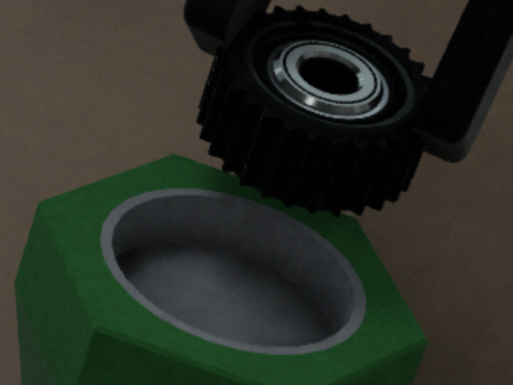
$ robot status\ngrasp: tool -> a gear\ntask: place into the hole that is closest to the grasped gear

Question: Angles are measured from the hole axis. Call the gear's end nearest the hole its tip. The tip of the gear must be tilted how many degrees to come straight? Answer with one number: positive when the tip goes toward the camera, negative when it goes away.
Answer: +7°
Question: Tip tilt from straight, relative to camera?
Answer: 7° away from the camera.
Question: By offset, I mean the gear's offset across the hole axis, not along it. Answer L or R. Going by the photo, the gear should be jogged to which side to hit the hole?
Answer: L
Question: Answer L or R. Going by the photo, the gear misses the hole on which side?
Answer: R
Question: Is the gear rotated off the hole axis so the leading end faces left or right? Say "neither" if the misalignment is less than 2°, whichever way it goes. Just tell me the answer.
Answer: neither
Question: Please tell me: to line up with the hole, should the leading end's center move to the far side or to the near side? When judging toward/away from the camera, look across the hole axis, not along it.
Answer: near side
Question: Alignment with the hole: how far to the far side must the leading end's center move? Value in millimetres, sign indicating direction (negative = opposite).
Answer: -17.4
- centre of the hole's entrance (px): [234, 268]
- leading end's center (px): [304, 146]
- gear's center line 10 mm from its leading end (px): [325, 85]
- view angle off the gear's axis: 54°
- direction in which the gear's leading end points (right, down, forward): [-0.24, 0.76, 0.60]
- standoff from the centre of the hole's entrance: 9.7 mm
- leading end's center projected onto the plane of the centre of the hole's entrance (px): [281, 209]
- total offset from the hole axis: 17.7 mm
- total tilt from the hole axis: 7°
